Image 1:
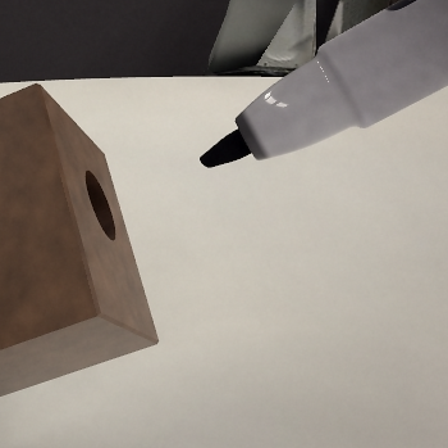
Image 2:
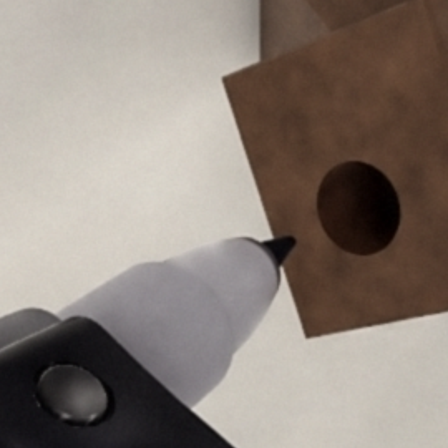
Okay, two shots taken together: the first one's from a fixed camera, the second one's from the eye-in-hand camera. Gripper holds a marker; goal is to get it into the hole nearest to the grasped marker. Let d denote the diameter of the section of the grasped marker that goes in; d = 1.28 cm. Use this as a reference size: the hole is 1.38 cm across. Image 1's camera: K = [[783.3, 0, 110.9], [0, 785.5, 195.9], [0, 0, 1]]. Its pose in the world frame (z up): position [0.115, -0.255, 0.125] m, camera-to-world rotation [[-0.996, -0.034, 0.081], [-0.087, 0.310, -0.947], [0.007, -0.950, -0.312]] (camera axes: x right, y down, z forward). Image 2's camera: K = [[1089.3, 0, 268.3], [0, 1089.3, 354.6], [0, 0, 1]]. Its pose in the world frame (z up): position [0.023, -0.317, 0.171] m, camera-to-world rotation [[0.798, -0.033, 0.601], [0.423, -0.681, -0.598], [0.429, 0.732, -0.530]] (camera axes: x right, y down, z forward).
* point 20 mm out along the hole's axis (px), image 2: (280, 242)
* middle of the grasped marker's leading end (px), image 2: (282, 245)
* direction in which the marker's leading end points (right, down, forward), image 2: [0.46, -0.42, 0.78]

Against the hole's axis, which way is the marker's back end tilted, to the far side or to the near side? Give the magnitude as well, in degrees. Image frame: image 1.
1° to the near side
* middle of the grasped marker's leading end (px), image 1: (202, 163)
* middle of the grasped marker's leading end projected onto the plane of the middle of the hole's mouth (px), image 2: (360, 211)
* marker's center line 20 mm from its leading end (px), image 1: (304, 108)
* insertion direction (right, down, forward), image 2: [0.56, -0.32, 0.76]
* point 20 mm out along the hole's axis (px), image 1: (202, 166)
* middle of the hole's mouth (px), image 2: (357, 208)
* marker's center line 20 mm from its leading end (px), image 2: (203, 304)
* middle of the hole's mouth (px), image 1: (100, 205)

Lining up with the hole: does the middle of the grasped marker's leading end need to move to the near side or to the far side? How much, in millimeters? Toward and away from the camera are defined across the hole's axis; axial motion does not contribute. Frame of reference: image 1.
0 mm
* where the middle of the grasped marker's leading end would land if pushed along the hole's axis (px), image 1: (99, 202)

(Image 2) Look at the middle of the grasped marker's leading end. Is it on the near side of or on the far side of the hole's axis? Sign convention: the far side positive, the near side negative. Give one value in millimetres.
0
